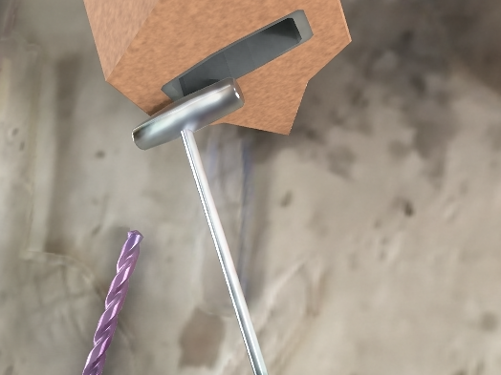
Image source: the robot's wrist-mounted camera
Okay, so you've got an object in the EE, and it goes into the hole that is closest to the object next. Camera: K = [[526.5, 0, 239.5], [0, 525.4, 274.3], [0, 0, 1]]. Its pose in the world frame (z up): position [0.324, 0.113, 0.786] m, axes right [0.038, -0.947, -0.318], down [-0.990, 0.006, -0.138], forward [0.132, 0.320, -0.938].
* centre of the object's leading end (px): (181, 101)
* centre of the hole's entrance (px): (235, 61)
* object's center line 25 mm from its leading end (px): (203, 168)
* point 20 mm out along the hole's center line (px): (254, 116)
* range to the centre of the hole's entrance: 17.7 cm
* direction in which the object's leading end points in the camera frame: [-0.30, -0.93, 0.22]
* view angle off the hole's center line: 55°
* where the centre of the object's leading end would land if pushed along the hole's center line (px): (180, 96)
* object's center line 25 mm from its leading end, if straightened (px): (202, 168)
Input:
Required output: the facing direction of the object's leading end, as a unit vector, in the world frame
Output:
[0.94, 0.35, 0.02]
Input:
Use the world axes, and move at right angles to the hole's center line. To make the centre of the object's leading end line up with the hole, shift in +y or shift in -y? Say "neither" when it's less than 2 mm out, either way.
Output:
-y
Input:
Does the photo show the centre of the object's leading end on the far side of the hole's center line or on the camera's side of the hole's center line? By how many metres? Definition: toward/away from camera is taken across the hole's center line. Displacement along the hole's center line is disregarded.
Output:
0.0078 m to the far side
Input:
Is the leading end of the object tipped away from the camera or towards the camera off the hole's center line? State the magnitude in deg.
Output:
1° towards
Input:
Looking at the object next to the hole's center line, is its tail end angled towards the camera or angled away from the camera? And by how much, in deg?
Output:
1° away
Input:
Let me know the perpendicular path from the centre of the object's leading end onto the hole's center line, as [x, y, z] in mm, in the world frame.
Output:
[7.4, -20.1, 3.5]
